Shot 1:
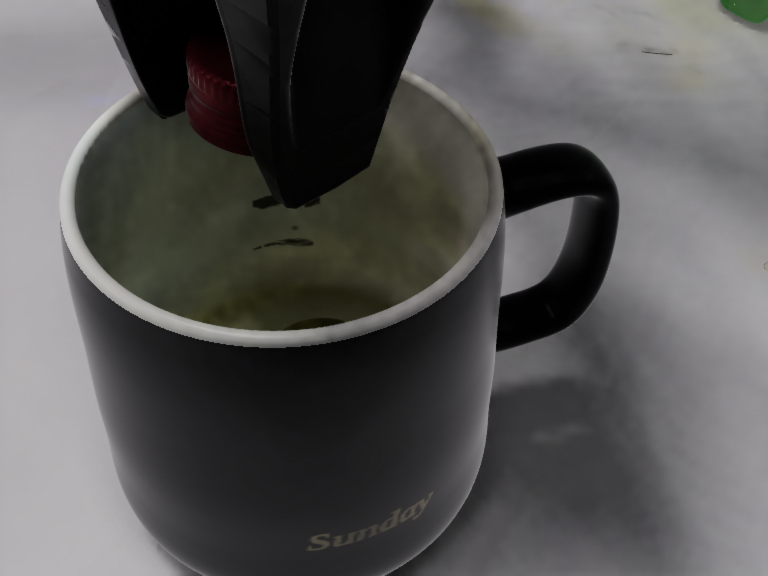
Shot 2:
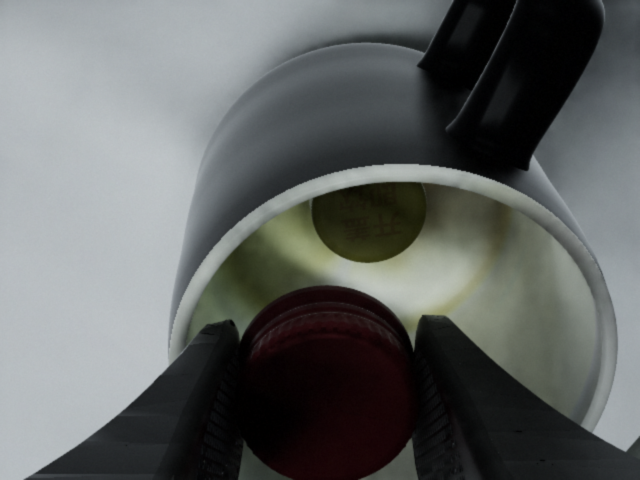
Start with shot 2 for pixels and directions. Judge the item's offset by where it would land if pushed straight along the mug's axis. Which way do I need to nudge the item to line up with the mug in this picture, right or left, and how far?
Right, 12 mm

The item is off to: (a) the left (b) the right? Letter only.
a

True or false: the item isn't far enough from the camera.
True

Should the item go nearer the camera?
No

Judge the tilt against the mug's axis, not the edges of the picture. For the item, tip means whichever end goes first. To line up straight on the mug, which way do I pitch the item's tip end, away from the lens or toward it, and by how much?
Toward the lens, 5°
